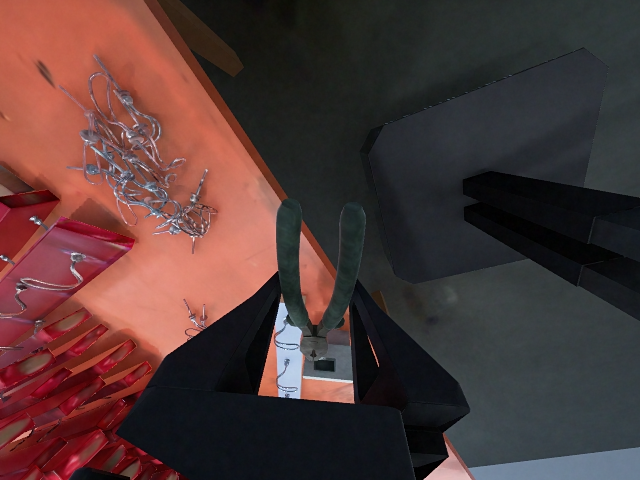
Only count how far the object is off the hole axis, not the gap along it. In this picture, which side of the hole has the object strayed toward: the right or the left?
It has strayed toward the left.

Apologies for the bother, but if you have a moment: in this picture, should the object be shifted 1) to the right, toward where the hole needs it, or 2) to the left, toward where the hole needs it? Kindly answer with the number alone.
1

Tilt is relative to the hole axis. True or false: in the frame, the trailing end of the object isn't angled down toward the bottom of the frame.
True

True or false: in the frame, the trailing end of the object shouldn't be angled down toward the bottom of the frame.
False

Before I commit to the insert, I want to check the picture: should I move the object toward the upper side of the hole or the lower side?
Move it toward the lower side in the picture.

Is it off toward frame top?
Yes
